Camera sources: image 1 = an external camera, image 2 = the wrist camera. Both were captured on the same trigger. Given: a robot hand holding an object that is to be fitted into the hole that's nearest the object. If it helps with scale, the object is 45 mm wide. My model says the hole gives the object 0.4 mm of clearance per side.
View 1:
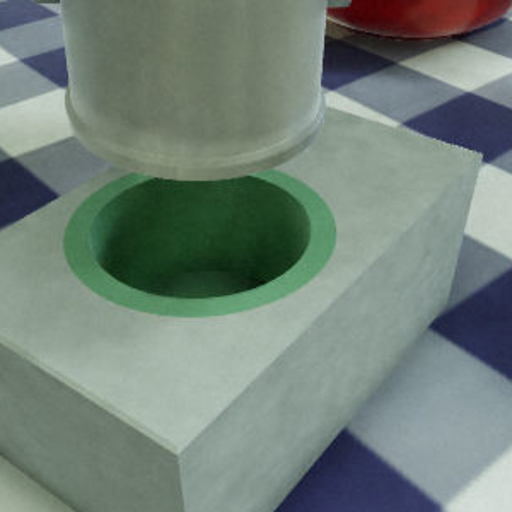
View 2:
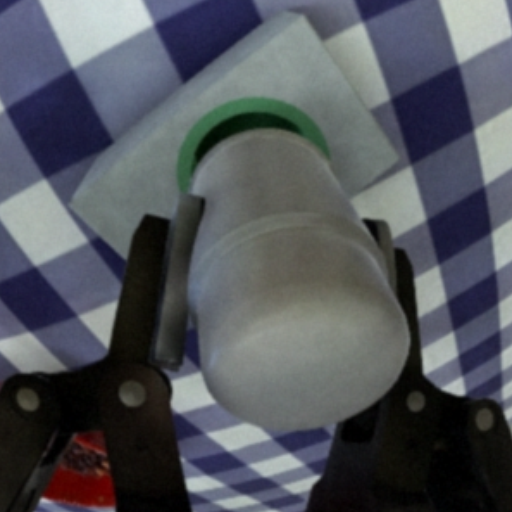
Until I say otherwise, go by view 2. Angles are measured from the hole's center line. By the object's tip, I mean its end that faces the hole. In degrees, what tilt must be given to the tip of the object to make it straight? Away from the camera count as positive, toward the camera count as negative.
-5°
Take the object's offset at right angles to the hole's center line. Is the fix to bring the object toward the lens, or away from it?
Away from the lens, 3 mm.
